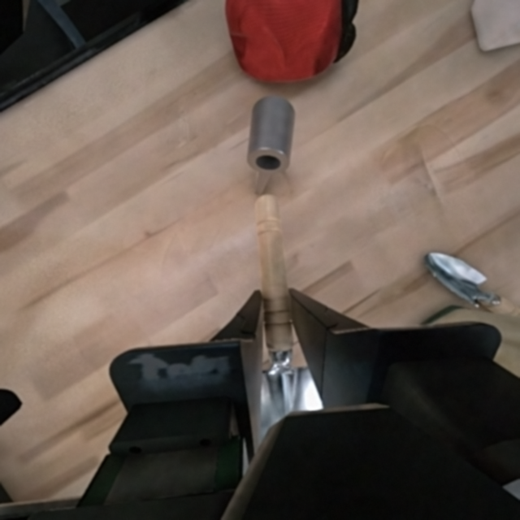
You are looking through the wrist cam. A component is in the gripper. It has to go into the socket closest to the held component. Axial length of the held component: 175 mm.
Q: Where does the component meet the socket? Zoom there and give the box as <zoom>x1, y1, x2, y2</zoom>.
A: <zoom>200, 130, 390, 320</zoom>
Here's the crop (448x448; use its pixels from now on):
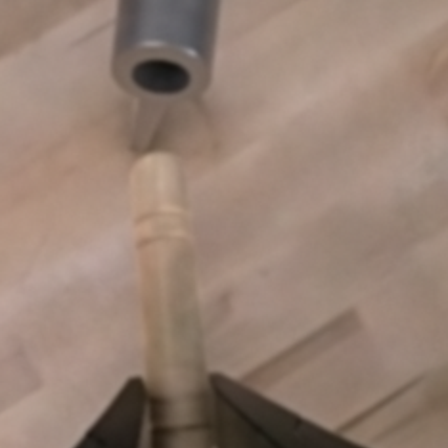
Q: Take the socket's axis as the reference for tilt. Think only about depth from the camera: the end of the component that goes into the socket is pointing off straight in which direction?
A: Away from the camera
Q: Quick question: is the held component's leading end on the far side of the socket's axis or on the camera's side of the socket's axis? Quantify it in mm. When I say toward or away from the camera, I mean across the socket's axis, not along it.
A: far side, 2.0 mm
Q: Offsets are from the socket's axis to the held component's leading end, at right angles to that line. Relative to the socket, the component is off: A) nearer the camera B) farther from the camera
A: B
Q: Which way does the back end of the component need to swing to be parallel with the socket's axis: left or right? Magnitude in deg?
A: left, 10°
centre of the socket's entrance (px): (160, 78)
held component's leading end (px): (157, 162)
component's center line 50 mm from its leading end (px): (171, 327)
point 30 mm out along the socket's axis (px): (149, 179)
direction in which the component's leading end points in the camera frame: [-0.07, -0.98, 0.20]
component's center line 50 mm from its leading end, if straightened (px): (138, 328)
